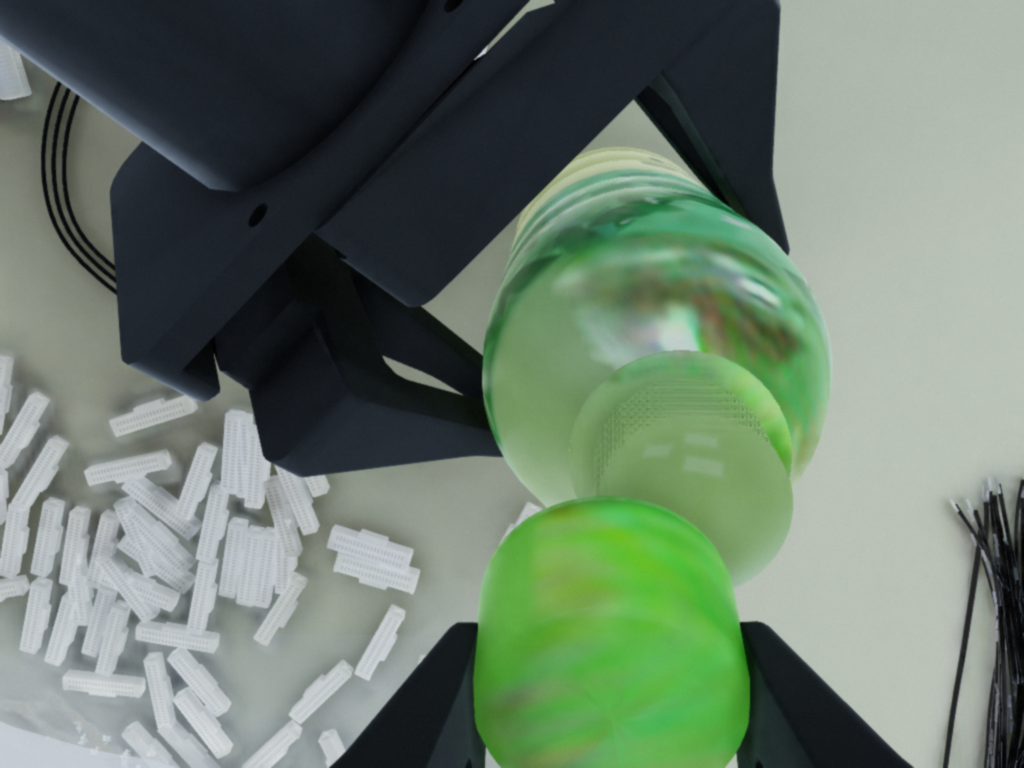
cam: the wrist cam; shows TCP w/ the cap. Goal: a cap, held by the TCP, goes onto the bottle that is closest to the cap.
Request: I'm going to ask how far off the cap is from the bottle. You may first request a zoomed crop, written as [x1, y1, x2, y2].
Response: [370, 198, 940, 768]
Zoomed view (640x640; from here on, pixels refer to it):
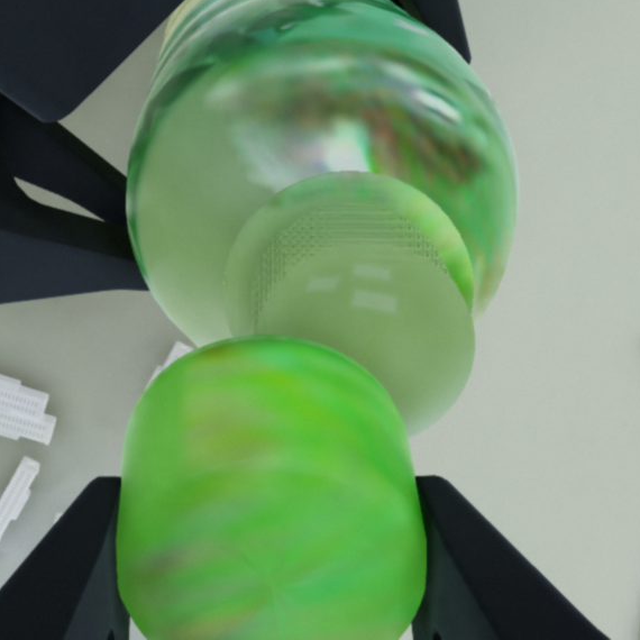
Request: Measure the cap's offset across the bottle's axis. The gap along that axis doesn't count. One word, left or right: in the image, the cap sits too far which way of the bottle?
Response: left
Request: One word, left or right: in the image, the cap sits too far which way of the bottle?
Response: left
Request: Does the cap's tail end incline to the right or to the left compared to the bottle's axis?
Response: left
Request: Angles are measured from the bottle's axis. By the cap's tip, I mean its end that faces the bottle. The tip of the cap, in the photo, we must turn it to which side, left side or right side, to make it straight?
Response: left
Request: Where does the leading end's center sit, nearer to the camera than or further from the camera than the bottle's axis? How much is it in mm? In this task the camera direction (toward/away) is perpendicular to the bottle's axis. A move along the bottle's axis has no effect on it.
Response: further, 7 mm
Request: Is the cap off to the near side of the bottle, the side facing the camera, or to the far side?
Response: far
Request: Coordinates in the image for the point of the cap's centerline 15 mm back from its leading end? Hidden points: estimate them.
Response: [268, 551]
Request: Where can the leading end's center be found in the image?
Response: [264, 449]
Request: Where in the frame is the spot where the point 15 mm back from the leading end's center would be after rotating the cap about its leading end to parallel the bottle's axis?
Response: [268, 525]
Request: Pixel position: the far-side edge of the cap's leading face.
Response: [285, 552]
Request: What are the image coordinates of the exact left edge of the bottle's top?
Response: [254, 365]
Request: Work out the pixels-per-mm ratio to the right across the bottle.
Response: 9.2
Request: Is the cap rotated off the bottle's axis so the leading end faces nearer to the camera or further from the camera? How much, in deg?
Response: nearer, 11°
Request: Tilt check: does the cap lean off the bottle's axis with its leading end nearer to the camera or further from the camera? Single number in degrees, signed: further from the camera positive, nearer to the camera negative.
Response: -11
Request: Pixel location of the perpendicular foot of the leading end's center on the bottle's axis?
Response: [372, 376]
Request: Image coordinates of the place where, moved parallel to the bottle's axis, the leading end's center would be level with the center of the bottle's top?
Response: [262, 418]
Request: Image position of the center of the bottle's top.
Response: [364, 349]
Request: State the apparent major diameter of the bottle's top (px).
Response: 222 px
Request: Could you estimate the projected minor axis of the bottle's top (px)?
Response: 200 px
